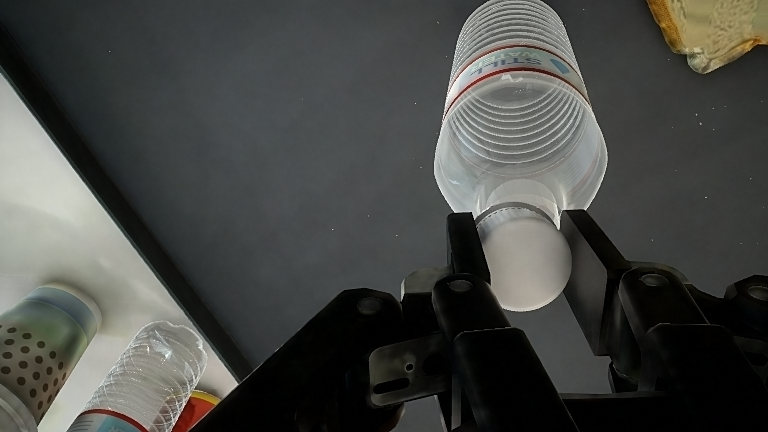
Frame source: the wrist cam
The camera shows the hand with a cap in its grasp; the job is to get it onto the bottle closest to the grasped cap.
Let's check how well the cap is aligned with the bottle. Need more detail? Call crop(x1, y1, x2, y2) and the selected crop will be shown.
crop(420, 160, 590, 330)
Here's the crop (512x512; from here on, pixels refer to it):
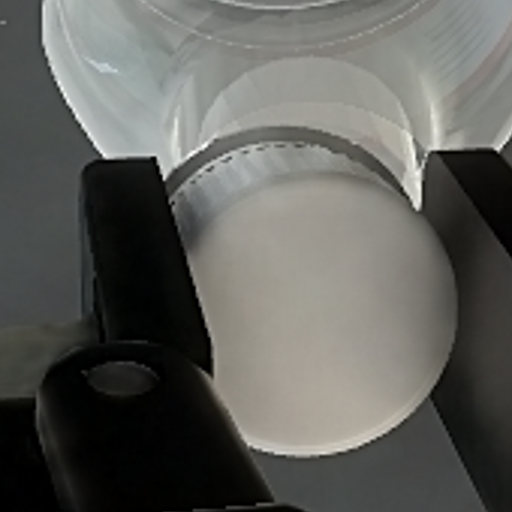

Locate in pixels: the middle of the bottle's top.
x=308, y=218

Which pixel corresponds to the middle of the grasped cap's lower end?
x=274, y=267

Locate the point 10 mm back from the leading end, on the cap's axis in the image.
x=296, y=297

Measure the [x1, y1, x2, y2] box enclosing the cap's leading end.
[127, 122, 422, 407]

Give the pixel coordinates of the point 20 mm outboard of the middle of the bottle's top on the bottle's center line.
x=315, y=338

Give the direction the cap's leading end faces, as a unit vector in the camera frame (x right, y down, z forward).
[0.01, -0.21, 0.98]

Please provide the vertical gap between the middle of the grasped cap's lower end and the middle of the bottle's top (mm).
13.7

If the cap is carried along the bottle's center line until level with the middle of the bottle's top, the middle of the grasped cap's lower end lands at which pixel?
x=272, y=189

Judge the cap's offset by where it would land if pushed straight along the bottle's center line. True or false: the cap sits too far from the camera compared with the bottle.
False

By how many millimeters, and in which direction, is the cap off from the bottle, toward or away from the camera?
3.6 mm toward the camera

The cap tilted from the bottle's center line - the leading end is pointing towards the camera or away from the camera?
away

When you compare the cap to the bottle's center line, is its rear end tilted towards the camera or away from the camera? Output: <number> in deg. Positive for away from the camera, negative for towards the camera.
-18

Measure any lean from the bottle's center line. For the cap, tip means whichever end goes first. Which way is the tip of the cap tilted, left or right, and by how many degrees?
Left, 10 degrees
